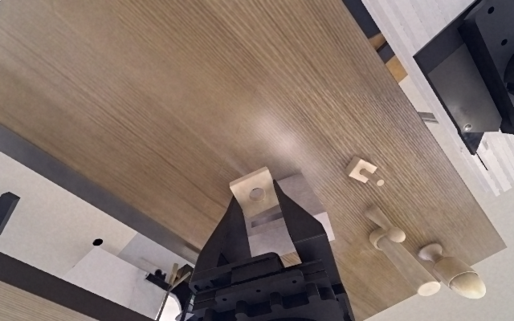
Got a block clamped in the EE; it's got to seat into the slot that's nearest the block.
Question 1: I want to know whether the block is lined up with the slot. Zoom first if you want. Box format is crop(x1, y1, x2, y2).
crop(210, 140, 310, 240)
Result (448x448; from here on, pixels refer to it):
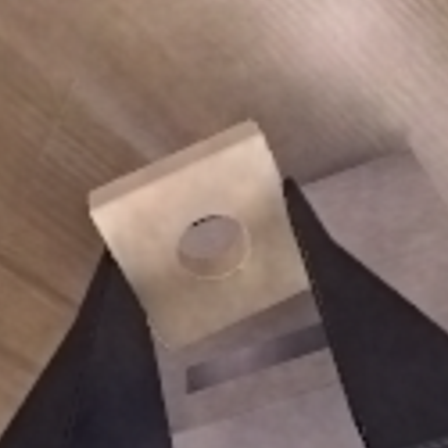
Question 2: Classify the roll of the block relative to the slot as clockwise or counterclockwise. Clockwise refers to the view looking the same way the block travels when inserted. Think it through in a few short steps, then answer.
Across its leading end, its midline runs from [166, 343] to [319, 271]
Matched to the slot, that would run from [165, 333] to [323, 280]
So it's rolled about 10° counterclockwise
=> counterclockwise
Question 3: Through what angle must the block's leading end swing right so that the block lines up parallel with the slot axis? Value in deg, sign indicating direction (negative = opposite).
0
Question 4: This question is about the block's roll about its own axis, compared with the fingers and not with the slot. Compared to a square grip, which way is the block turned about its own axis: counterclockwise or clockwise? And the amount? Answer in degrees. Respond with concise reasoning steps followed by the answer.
Across its leading end, its midline runs from [166, 343] to [319, 271]
Square in the fingers, that would run from [165, 332] to [323, 281]
So it's rolled about 11° counterclockwise
=> 11 deg counterclockwise
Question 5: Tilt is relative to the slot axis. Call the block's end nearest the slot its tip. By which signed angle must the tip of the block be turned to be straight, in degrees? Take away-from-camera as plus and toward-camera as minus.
-4°
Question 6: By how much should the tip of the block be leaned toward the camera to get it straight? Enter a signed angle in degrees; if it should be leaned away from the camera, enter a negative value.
4°
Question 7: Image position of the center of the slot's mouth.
[263, 355]
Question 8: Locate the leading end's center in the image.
[243, 307]
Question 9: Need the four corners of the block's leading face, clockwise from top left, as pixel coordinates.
[163, 331], [313, 261], [325, 282], [168, 355]
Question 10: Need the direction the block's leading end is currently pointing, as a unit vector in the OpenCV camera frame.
[0.36, 0.84, 0.40]
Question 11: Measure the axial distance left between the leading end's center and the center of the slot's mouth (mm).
14.2
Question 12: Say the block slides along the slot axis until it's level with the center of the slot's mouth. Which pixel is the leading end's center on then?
[263, 349]
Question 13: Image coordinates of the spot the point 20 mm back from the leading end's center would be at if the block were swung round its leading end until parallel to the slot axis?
[213, 244]
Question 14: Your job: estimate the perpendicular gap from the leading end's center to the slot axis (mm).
2.2
